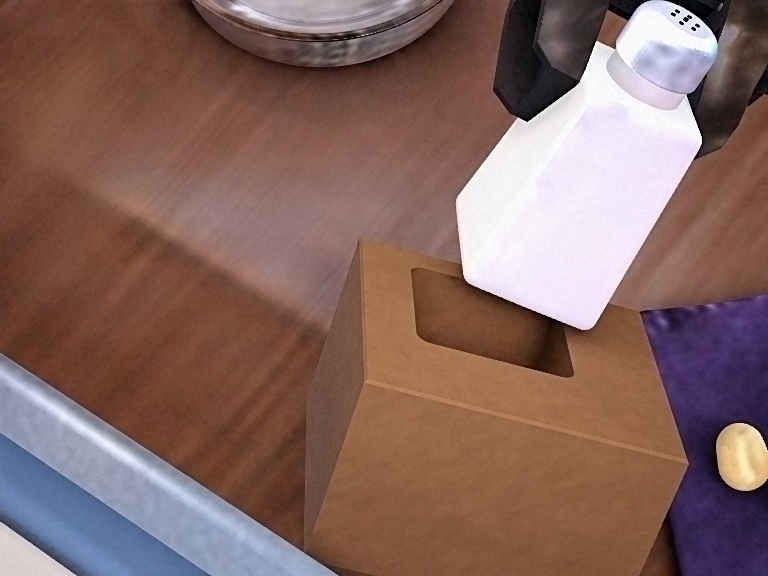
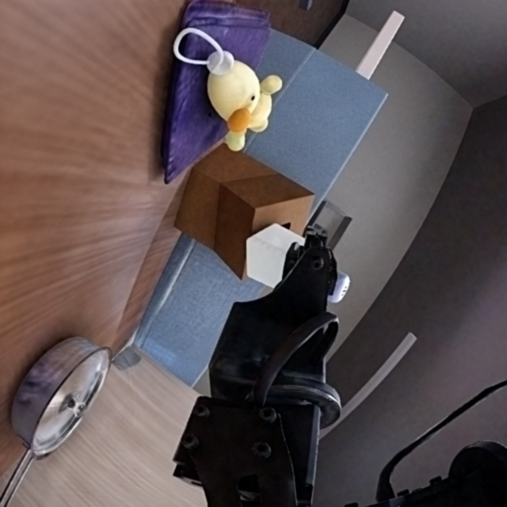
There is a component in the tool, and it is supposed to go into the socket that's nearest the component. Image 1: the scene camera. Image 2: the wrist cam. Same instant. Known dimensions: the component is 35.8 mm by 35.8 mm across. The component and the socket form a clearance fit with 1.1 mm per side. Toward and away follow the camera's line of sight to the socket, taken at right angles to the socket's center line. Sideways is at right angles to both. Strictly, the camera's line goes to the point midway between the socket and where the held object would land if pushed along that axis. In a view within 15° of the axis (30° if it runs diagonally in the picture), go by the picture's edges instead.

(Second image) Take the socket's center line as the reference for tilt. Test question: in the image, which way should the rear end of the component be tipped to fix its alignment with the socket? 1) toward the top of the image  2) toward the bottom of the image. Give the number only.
2
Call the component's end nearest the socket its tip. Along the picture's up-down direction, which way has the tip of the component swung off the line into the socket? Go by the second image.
Downward
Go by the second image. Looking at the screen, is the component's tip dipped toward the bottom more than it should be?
Yes
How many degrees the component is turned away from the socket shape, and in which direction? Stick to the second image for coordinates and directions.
4° counterclockwise
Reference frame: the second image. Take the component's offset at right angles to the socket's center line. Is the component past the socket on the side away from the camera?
No
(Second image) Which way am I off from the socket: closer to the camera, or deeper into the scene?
Closer to the camera.
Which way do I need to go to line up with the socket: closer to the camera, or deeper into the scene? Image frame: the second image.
Deeper into the scene.
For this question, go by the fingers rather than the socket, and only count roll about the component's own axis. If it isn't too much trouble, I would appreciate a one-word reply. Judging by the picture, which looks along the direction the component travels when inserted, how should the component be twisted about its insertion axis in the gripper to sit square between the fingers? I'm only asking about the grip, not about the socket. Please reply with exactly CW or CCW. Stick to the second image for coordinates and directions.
CW
